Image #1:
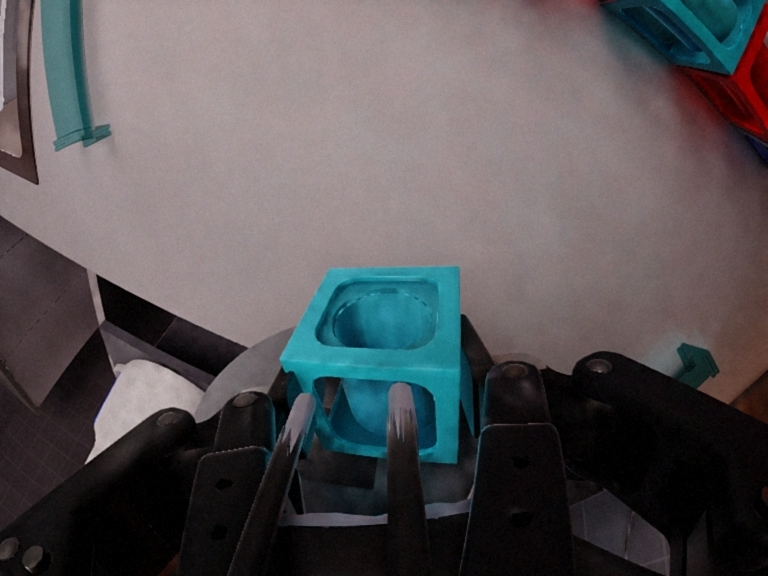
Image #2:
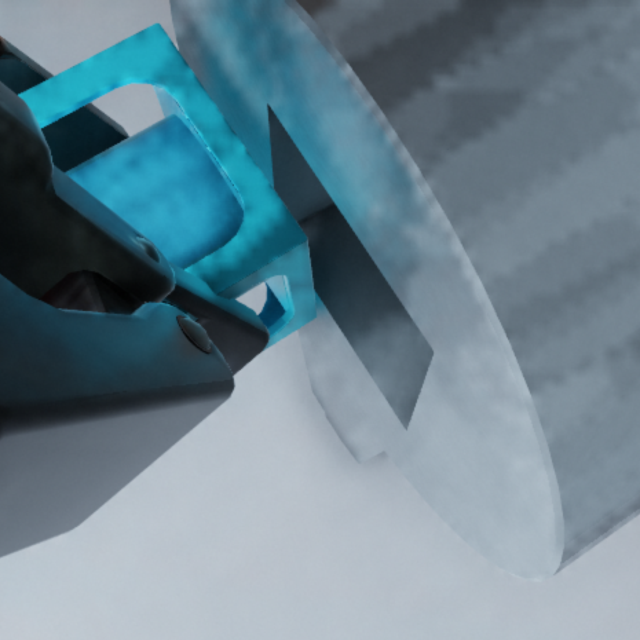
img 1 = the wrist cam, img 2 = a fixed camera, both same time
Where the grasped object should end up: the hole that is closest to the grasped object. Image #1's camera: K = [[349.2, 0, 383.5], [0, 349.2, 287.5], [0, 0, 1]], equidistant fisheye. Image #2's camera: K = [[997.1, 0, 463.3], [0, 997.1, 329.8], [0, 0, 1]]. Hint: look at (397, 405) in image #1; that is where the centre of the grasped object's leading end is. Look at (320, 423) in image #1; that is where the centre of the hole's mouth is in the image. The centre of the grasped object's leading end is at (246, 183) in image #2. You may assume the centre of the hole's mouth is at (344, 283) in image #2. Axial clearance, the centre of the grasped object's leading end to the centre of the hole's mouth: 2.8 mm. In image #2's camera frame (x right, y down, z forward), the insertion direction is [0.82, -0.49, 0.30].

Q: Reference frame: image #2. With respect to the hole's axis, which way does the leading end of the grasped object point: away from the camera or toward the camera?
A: toward

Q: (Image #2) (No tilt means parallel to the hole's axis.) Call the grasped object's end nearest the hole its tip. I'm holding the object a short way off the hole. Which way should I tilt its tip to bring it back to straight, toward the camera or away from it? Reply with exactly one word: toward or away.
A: away

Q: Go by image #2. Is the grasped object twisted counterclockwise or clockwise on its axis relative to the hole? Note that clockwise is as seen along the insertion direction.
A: clockwise

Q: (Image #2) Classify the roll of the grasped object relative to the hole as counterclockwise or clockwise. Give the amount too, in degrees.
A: 3° clockwise

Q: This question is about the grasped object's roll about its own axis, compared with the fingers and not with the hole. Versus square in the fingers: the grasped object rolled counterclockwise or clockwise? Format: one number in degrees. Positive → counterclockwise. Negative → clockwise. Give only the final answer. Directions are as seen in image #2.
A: -12

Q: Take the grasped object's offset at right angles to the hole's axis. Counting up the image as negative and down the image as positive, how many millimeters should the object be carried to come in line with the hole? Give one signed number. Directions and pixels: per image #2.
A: +23.2 mm

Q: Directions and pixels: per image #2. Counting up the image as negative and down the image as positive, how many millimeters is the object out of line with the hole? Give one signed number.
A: -23.2 mm

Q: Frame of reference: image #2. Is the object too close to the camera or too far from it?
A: Too far

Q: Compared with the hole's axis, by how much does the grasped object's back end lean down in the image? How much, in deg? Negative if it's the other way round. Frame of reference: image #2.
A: 3

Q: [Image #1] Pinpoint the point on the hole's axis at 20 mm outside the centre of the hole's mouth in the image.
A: (304, 392)

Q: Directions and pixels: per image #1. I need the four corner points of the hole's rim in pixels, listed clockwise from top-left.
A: (282, 371), (389, 375), (373, 489), (246, 470)

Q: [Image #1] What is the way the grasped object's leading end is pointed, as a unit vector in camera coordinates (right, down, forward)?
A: [0.14, 0.83, 0.54]

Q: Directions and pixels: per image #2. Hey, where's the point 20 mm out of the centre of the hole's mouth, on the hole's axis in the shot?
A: (239, 341)

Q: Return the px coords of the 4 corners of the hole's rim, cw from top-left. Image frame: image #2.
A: (267, 102), (435, 348), (406, 431), (277, 236)

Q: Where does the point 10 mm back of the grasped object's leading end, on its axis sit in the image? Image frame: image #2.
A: (198, 211)

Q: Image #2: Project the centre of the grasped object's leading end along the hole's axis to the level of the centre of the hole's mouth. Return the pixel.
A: (260, 176)

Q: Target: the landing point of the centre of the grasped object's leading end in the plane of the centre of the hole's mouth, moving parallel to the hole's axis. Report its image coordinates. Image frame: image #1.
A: (398, 409)

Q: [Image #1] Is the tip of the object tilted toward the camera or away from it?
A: toward

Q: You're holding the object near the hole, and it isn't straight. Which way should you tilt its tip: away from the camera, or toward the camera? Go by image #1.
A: away

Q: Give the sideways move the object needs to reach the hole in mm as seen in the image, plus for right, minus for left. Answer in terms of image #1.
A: -29.0 mm

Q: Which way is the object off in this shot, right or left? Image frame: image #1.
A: It's off to the right.
